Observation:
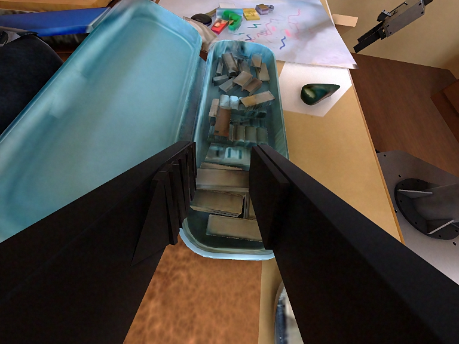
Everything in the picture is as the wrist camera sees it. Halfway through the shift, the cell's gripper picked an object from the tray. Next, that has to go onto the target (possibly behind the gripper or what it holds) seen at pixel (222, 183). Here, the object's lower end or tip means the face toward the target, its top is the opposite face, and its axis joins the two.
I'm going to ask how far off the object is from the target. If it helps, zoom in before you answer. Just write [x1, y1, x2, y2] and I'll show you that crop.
[180, 140, 280, 240]
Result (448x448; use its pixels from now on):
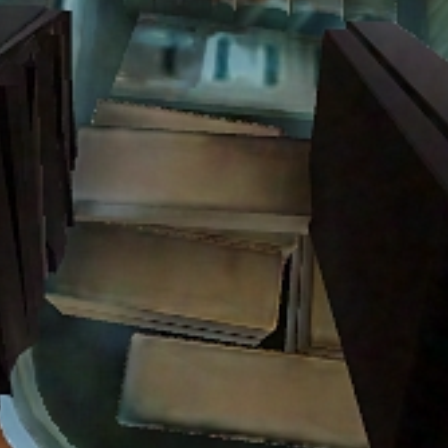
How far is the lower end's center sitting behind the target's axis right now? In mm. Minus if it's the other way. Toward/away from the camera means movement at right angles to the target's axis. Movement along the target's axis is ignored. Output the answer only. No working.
0.4
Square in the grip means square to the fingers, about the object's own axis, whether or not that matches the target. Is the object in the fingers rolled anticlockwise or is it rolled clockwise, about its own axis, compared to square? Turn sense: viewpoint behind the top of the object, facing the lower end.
clockwise
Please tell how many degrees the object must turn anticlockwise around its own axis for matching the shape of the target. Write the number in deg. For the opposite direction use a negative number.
-6
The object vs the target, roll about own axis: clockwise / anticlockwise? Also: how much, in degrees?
6° anticlockwise
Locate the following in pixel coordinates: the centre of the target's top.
[190, 193]
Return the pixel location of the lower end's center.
[193, 188]
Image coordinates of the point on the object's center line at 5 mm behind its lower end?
[194, 173]
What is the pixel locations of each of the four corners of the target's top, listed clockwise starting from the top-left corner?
[87, 139], [305, 175], [297, 250], [68, 212]
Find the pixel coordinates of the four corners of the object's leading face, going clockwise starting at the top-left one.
[85, 145], [305, 158], [307, 233], [72, 219]
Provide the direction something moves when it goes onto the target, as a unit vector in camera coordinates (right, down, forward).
[-0.07, 0.40, 0.91]
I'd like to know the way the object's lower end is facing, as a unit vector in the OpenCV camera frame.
[-0.06, 0.48, 0.87]
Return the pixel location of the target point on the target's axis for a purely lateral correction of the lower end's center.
[190, 190]
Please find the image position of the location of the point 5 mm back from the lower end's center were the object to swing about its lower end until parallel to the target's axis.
[194, 176]
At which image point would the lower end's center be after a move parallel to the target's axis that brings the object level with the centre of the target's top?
[193, 191]
